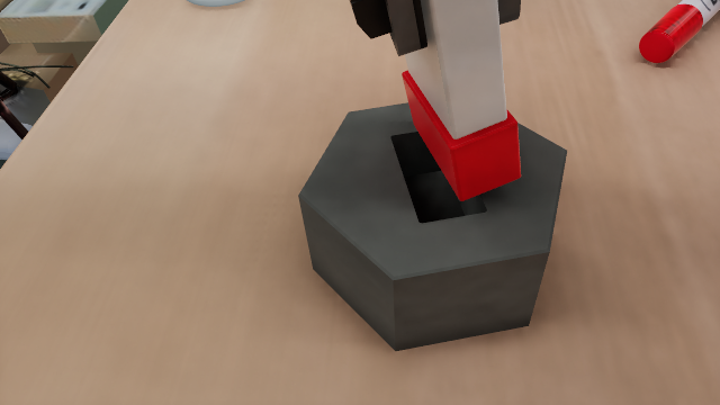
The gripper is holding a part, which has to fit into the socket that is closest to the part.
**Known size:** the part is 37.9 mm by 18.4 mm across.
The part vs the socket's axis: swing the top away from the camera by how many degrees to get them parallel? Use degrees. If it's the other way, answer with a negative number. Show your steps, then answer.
Bottom at [463, 149]
30 mm back along its center line: [450, 67]
If it were straight, that would be at [471, 62]
The difference has a component of 3.8 px toward the camera
At about 2.14 px/mm, that's 3.8 / 2.14 = 1.8 mm
Its top leans asin(1.8 / 30) = 3° that way, so its bottom points away from the camera
=> 3
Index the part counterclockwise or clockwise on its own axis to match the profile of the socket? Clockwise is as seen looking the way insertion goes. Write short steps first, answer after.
Across its bottom, its midline runs from [435, 161] to [492, 138]
Matched to the socket, that would run from [434, 159] to [493, 140]
So it's rolled about 7° counterclockwise
=> Clockwise
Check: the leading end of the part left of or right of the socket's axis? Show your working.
Bottom at [463, 149], socket at [435, 171]
Gap along the axis ≈ 5.8 mm
Pushed straight in, it lands at [462, 164]
Its miss has a component of 26.5 px right
Scale that way ≈ 3.32 px/mm
Offset = 26.5 / 3.32 = 8.0 mm
=> Right
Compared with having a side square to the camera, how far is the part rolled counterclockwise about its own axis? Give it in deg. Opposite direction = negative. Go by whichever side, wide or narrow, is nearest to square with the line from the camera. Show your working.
Across its bottom, its midline runs from [435, 161] to [492, 138]
Square to the camera, that would run from [433, 155] to [494, 144]
So it's rolled about 17° counterclockwise
=> 17
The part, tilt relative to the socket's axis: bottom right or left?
Right
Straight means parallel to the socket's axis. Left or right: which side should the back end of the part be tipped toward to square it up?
Right
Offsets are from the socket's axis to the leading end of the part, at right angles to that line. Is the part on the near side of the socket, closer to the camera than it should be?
No
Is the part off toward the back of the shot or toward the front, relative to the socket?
Toward the back
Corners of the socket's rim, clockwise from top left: [390, 135], [448, 126], [487, 211], [419, 223]
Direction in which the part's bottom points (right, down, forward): [0.25, 0.65, 0.72]
